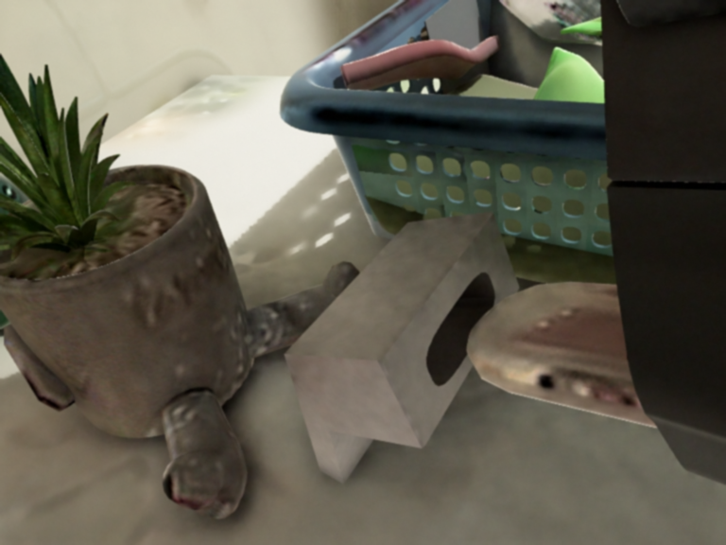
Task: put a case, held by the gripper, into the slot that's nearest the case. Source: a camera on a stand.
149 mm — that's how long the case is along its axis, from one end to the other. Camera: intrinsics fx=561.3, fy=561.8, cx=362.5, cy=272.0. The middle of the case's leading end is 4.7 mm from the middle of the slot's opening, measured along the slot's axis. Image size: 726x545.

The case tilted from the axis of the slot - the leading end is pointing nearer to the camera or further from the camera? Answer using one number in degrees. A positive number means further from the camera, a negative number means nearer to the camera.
6.3
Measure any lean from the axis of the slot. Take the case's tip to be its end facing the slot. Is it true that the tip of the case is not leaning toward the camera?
Yes
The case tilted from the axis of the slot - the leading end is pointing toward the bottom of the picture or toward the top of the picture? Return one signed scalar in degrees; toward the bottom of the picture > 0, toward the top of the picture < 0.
-6.1
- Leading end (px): x=481, y=325
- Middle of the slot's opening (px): x=463, y=325
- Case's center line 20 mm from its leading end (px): x=557, y=336
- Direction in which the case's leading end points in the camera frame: [-0.67, -0.05, 0.74]
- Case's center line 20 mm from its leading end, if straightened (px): x=562, y=326
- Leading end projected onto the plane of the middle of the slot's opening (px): x=464, y=325
